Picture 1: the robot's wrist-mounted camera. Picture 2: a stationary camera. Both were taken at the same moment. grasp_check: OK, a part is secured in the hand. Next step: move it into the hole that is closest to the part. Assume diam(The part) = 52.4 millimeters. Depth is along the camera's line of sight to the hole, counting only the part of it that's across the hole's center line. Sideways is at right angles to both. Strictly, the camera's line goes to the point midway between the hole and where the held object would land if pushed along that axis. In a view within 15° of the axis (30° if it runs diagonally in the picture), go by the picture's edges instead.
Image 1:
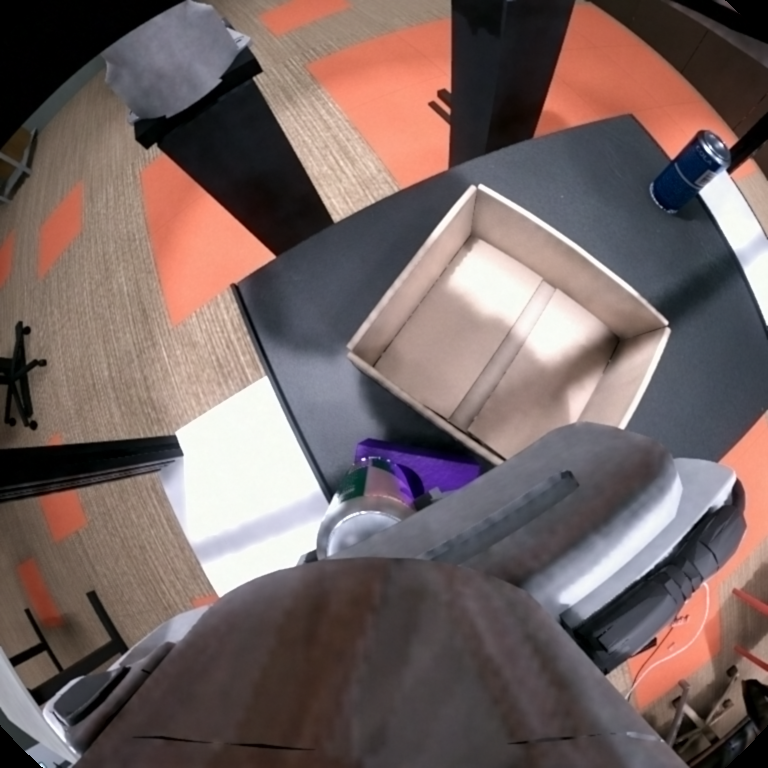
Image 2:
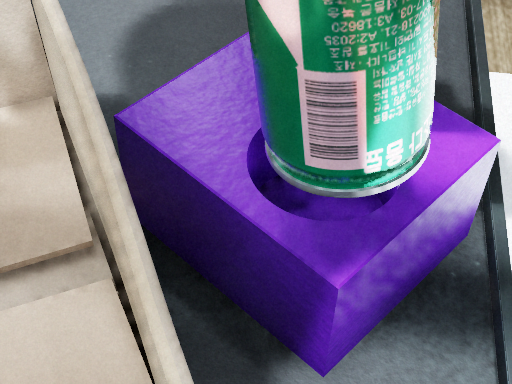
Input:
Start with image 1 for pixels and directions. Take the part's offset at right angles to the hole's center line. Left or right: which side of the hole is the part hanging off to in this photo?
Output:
left
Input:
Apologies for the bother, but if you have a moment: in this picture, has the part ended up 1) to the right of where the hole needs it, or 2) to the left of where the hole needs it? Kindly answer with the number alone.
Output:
2
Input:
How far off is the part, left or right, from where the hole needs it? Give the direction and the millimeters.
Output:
16 mm left
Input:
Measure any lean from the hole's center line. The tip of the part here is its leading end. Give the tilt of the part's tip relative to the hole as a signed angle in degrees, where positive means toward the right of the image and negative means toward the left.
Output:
-7°
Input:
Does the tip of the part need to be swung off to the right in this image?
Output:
Yes.
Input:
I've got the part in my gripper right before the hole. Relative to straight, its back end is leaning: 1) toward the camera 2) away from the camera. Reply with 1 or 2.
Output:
1
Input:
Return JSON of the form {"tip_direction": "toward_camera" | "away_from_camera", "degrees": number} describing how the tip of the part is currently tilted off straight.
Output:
{"tip_direction": "away_from_camera", "degrees": 4}
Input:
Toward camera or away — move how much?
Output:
5 mm away from the camera.
